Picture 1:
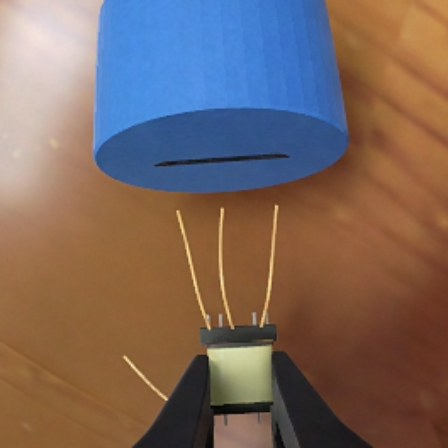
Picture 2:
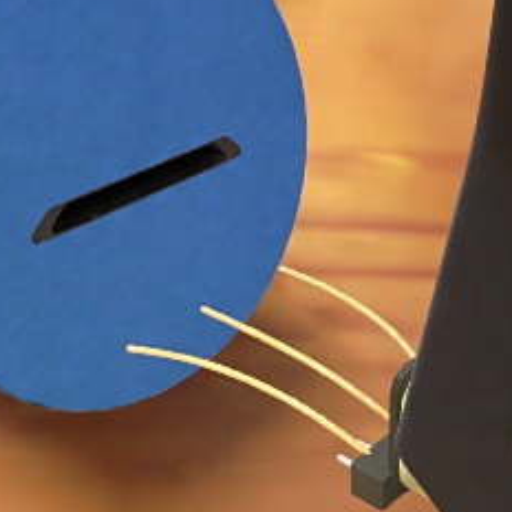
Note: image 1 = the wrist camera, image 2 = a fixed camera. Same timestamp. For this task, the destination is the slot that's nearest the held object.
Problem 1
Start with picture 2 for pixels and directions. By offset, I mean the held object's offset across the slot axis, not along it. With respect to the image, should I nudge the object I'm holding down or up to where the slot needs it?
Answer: up
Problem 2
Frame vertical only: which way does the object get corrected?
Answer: Toward the top
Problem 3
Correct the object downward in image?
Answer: No
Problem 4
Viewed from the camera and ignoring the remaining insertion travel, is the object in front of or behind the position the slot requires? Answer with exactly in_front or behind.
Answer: behind
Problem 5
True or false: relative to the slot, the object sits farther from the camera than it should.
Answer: True
